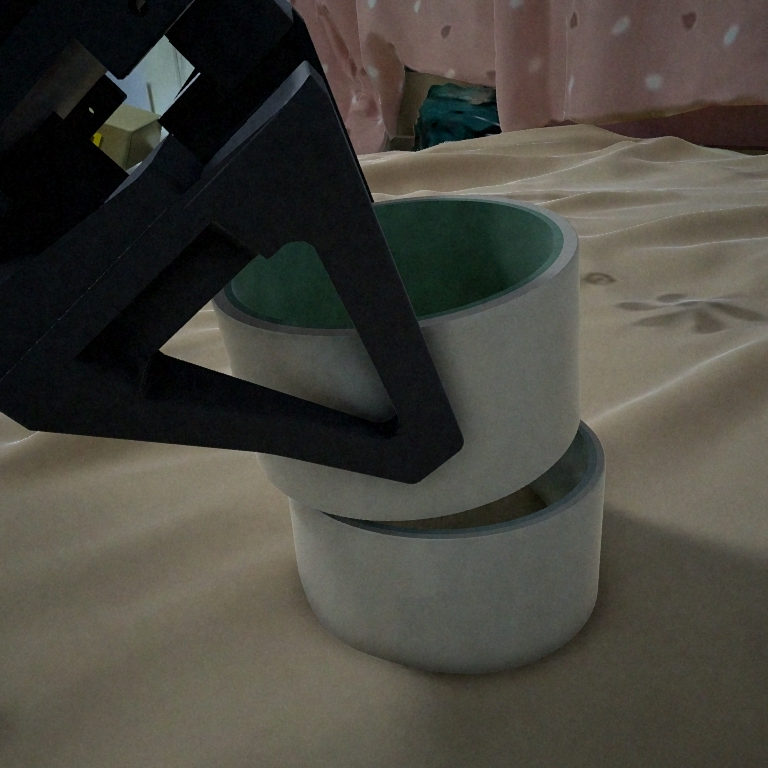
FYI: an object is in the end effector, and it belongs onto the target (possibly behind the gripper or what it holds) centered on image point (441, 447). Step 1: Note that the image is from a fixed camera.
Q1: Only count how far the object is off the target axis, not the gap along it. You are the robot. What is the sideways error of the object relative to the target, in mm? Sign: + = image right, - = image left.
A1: -7.1 mm
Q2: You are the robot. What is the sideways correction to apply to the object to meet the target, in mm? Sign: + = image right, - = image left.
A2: +7.1 mm
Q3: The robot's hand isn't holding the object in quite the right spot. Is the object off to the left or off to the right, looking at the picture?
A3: It's off to the left.
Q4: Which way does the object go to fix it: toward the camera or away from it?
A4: Toward the camera, 4.0 mm.
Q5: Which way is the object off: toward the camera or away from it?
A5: Away from the camera, 4.0 mm.
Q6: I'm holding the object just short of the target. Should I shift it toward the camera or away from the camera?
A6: I should shift it toward the camera.
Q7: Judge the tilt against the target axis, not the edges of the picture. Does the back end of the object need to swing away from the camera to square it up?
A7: Yes
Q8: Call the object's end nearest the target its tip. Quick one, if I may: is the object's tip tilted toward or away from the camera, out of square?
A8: Away
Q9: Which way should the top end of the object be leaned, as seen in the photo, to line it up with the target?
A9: Right
